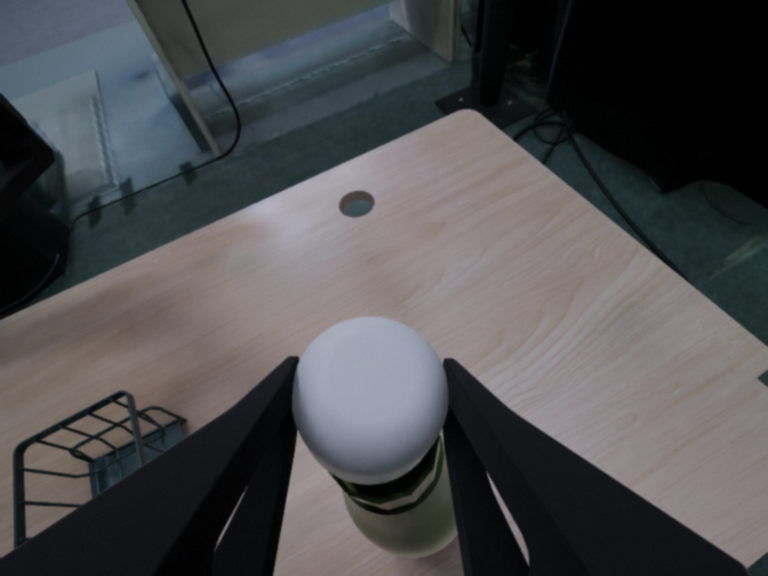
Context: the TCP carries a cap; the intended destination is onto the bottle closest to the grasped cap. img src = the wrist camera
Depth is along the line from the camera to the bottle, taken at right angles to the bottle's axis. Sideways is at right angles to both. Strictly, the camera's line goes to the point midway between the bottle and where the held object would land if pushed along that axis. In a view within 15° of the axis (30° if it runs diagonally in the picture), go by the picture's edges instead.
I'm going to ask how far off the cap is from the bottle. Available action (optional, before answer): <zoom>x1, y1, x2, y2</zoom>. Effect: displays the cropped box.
<zoom>220, 256, 540, 576</zoom>
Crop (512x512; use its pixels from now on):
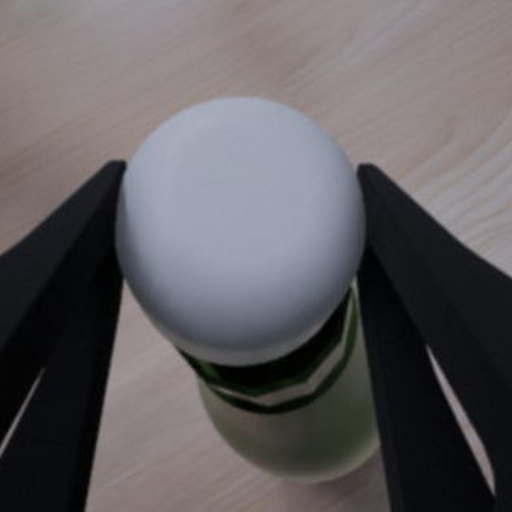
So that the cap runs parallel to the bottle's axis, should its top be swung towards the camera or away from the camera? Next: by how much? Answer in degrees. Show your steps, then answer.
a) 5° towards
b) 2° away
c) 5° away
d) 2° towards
Lower end at (239, 244)
30 mm back along its center line: (244, 194)
If it were straight, that would be at (212, 192)
The difference has a component of 16.7 px towards the camera
At about 5.94 px/mm, that's 16.7 / 5.94 = 2.8 mm
Its top leans asin(2.8 / 30) = 5° that way, so its lower end points away from the camera
So: c
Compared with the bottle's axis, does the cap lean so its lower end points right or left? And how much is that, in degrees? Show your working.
Lower end at (239, 244)
30 mm back along its center line: (244, 194)
If it were straight, that would be at (212, 192)
The difference has a component of 27.2 px right
At about 6.39 px/mm, that's 27.2 / 6.39 = 4.3 mm
Its top leans asin(4.3 / 30) = 8° that way, so its lower end points left
So: left, 8°
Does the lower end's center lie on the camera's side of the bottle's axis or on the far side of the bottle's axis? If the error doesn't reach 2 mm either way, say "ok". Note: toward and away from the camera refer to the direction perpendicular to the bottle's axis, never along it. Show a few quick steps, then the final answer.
Lower end at (239, 244), bottle at (255, 289)
Gap along the axis ≈ 5.2 mm
Pushed straight on, it lands at (242, 251)
Its miss has a component of 38.6 px away from the camera
Scale that way ≈ 4.98 px/mm
Offset = 38.6 / 4.98 = 7.8 mm
So: far side
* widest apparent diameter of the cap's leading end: 223 px
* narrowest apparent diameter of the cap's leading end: 219 px
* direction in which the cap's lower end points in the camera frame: [-0.06, 0.52, 0.85]
